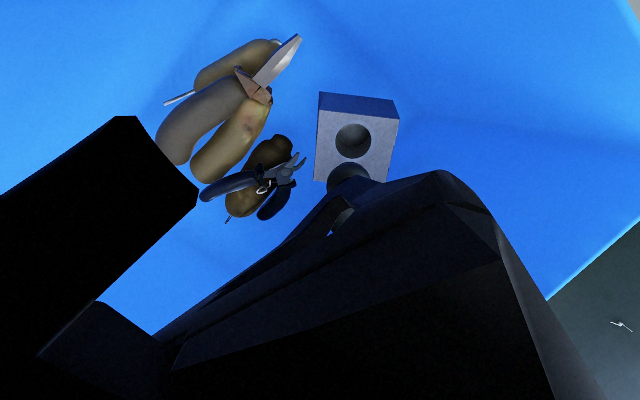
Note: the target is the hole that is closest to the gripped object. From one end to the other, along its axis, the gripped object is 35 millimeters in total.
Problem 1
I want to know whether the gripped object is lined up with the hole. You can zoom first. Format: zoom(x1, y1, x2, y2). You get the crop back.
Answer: zoom(260, 80, 410, 230)
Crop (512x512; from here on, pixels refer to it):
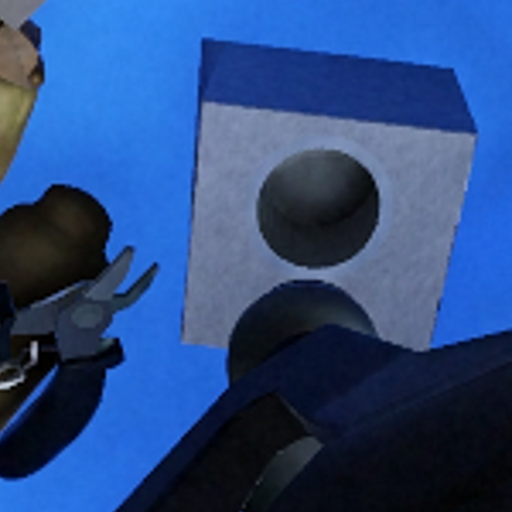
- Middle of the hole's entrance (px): [317, 210]
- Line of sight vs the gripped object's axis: 26°
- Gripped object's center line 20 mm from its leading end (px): [300, 407]
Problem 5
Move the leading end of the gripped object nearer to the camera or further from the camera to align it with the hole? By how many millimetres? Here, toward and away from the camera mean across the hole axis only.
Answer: 3 mm further
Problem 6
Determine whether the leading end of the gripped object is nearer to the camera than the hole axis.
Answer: Yes
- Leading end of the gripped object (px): [307, 329]
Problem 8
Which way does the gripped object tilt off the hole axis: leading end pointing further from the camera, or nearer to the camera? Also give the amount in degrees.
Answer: 1° further
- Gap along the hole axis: 53 mm
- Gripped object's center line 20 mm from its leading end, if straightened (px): [302, 408]
